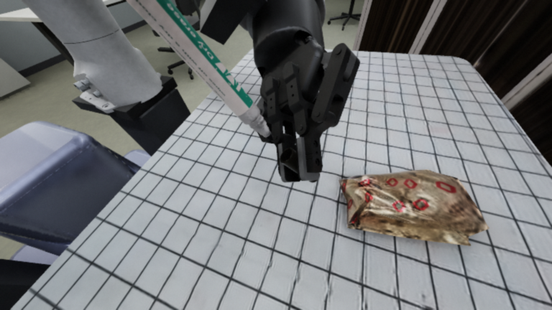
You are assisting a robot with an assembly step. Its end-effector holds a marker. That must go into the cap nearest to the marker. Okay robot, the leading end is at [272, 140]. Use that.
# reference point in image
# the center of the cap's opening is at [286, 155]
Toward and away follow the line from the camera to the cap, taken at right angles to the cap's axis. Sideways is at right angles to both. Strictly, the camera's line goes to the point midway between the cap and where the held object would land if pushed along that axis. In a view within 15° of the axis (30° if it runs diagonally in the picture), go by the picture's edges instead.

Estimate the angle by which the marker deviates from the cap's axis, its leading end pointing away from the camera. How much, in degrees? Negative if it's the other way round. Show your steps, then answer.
If it were straight, the marker would be seen about 62° from end-on
It's seen about 57° from end-on
Its back end leans 62 - 57 = 5° towards the camera, so its leading end points away from the camera
So: 5
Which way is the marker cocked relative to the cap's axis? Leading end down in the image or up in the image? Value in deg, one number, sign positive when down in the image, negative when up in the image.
8
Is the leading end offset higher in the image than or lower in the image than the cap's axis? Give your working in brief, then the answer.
Leading end at [272, 140], cap at [286, 155]
Gap along the axis ≈ 18.2 mm
Pushed straight in, it lands at [287, 151]
Its miss has a component of 3.1 px up in the image
Scale that way ≈ 1.12 px/mm
Offset = 3.1 / 1.12 = 2.8 mm
So: higher
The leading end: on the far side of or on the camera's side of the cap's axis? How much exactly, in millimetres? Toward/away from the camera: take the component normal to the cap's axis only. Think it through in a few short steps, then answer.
Leading end at [272, 140], cap at [286, 155]
Gap along the axis ≈ 18.2 mm
Pushed straight in, it lands at [287, 151]
Its miss has a component of 1.4 px away from the camera
Scale that way ≈ 0.62 px/mm
Offset = 1.4 / 0.62 = 2.3 mm
So: far side, 2.3 mm
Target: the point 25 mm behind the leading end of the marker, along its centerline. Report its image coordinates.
[254, 119]
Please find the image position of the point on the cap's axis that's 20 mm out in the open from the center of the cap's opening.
[270, 142]
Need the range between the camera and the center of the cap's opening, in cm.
15.5 cm
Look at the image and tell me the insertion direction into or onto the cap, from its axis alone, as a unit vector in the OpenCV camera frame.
[0.69, 0.51, 0.52]
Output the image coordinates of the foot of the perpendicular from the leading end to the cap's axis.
[271, 143]
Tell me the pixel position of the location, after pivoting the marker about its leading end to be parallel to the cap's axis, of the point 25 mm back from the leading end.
[250, 122]
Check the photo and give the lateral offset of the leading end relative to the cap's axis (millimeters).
3.6 mm
